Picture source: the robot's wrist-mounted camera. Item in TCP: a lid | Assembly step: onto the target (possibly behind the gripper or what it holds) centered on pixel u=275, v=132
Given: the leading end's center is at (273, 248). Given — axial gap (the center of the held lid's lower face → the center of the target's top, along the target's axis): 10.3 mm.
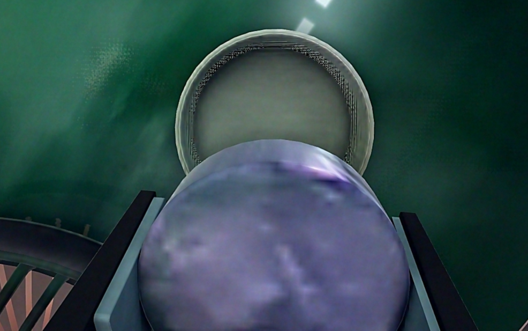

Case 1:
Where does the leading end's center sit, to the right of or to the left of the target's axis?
Left

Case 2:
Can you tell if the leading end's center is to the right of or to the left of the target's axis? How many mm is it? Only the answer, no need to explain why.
Left, 1.1 mm

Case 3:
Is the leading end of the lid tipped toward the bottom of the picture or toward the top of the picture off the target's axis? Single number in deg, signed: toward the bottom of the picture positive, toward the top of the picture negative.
-10

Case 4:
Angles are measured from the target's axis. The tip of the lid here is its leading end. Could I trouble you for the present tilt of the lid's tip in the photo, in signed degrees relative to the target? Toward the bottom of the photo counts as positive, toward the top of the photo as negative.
-10°

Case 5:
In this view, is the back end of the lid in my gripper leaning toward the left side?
Yes

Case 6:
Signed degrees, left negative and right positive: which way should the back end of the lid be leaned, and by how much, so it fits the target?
+4°

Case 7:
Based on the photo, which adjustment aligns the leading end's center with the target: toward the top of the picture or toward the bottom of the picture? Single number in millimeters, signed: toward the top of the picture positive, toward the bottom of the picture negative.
31.1
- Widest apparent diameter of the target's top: 201 px
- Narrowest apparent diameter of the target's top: 197 px
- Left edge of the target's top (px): (174, 133)
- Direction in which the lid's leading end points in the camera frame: [0.04, -0.31, 0.95]
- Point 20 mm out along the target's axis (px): (280, 138)
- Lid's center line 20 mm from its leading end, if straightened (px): (278, 281)
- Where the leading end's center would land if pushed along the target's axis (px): (271, 235)
